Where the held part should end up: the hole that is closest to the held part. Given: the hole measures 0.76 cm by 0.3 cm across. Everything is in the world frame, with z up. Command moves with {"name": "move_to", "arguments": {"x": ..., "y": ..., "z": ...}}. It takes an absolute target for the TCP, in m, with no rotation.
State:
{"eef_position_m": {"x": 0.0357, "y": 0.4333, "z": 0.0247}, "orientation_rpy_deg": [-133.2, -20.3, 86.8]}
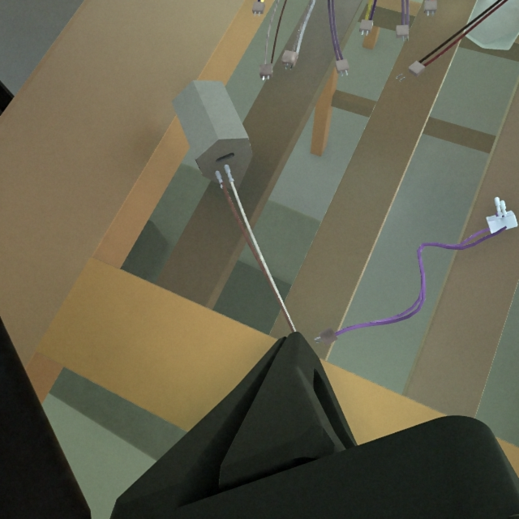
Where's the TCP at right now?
{"x": 0.0357, "y": 0.4333, "z": 0.0247}
